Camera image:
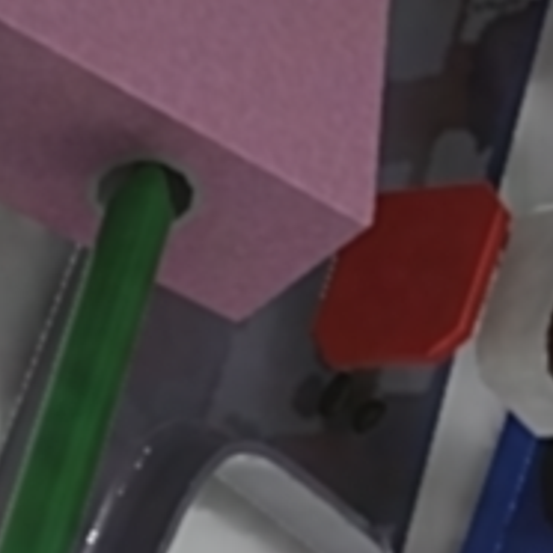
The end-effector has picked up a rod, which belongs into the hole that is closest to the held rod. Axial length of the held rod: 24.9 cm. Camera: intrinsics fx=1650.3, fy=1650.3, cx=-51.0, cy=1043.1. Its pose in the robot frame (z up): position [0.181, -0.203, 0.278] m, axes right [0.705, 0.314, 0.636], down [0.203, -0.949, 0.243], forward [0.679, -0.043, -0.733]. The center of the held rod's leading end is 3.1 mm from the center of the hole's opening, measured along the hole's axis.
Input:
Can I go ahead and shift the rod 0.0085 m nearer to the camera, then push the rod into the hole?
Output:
No. That move goes the wrong way. Tilt the rod's tail end 9 degrees to the right and 10 degrees further from the camera, pivoting on its leading end. Move the rod 0.0085 m further from the camera. Then slide it straight in.
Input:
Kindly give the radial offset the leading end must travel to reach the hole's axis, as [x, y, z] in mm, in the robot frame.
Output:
[5.7, -1.9, -6.0]
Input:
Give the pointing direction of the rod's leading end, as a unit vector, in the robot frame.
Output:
[0.23, 0.93, -0.29]
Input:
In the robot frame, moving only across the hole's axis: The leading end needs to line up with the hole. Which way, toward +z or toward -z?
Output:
-z
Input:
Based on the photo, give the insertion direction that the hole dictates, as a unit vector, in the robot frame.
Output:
[0.00, 0.95, -0.30]
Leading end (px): (152, 172)
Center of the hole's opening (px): (144, 194)
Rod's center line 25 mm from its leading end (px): (109, 312)
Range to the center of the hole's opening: 26.2 cm
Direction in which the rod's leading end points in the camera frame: [0.27, -0.90, 0.34]
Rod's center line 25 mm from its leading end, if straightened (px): (135, 339)
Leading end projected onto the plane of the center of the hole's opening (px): (154, 152)
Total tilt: 14 degrees
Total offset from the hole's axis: 0.0085 m
